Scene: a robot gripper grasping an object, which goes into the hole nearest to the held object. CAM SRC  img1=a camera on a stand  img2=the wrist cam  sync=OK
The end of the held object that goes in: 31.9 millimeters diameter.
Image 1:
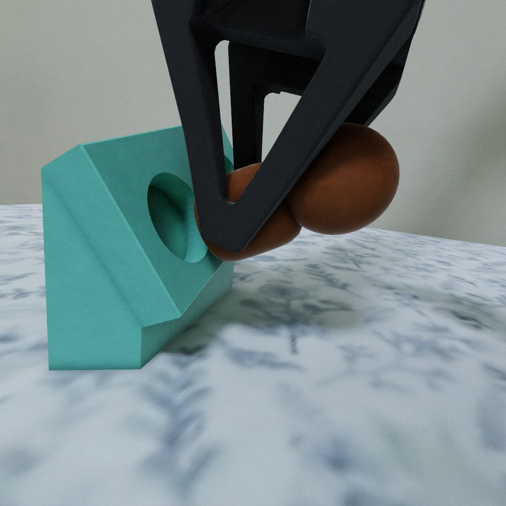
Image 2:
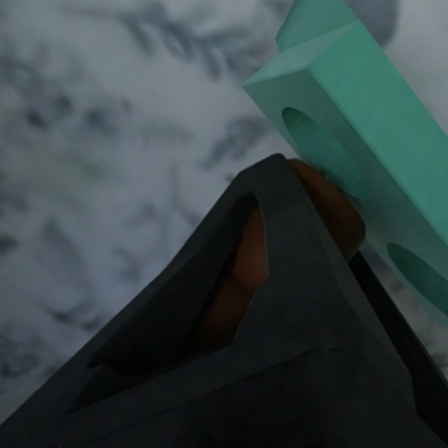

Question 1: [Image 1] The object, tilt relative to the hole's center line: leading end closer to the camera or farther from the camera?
closer

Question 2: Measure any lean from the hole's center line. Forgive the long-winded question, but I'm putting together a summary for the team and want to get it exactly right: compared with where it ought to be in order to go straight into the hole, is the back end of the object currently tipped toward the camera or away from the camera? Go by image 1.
Away

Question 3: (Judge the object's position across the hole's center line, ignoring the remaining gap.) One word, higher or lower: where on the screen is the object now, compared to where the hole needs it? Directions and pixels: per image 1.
lower

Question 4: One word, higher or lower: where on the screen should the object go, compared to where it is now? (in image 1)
higher

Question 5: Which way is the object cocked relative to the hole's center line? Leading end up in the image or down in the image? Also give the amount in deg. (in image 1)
1 degree up

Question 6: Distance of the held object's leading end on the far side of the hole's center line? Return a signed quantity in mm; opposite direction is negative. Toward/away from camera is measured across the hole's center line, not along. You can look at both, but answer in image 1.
13.5

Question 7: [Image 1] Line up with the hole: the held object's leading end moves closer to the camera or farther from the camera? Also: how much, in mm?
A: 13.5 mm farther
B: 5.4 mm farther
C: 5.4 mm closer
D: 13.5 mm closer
D
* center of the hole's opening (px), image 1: (181, 217)
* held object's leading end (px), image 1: (215, 224)
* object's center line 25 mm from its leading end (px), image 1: (274, 203)
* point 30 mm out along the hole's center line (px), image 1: (257, 186)
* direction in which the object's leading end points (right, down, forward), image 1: [-0.89, 0.27, 0.36]
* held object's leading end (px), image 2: (328, 193)
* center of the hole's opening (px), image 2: (324, 153)
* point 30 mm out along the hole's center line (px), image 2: (239, 239)
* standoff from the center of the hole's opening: 3.8 mm
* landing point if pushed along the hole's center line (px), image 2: (337, 184)
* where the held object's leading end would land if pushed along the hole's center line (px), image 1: (206, 227)

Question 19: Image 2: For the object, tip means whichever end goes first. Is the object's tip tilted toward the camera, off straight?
Yes.
